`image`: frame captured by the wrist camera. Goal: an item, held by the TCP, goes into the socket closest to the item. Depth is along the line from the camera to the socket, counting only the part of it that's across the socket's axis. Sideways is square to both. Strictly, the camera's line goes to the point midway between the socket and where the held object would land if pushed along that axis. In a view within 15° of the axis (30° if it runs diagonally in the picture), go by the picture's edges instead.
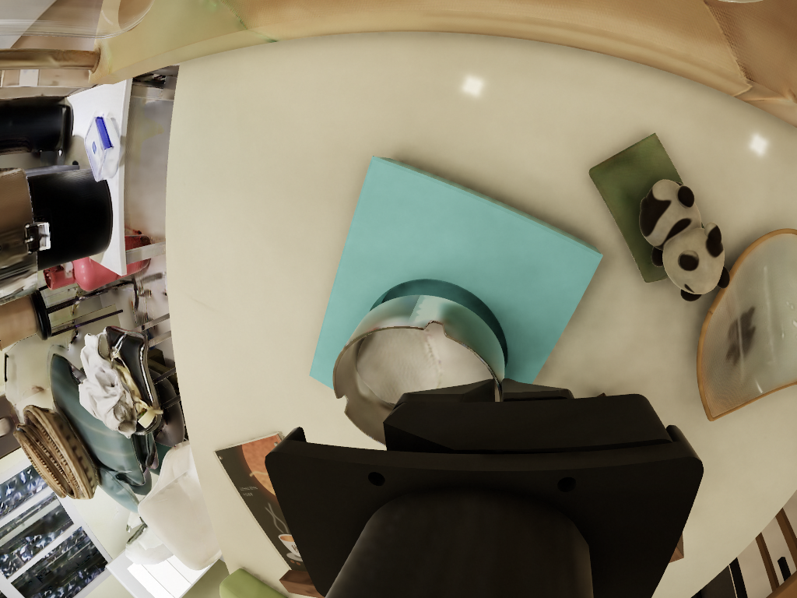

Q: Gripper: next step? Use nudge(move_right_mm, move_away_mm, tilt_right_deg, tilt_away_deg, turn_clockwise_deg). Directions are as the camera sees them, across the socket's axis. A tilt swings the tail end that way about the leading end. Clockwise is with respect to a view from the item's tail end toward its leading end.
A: nudge(-0.7, -0.4, -10, -5, 0)
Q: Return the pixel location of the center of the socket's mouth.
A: (431, 353)
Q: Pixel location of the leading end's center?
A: (426, 362)
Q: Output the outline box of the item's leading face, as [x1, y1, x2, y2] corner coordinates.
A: [354, 293, 503, 417]
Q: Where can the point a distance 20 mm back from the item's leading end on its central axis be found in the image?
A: (418, 386)
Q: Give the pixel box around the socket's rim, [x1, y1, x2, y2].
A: [362, 279, 507, 416]
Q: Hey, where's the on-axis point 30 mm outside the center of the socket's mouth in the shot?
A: (413, 379)
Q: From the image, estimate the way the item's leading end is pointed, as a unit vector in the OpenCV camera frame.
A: [0.25, -0.45, 0.86]
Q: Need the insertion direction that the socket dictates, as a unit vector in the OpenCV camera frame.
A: [0.36, -0.29, 0.89]
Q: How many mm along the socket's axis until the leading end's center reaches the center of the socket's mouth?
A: 10.2 mm
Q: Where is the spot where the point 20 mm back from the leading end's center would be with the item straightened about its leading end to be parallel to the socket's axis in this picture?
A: (414, 380)
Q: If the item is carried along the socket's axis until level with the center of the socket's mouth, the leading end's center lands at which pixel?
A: (432, 354)
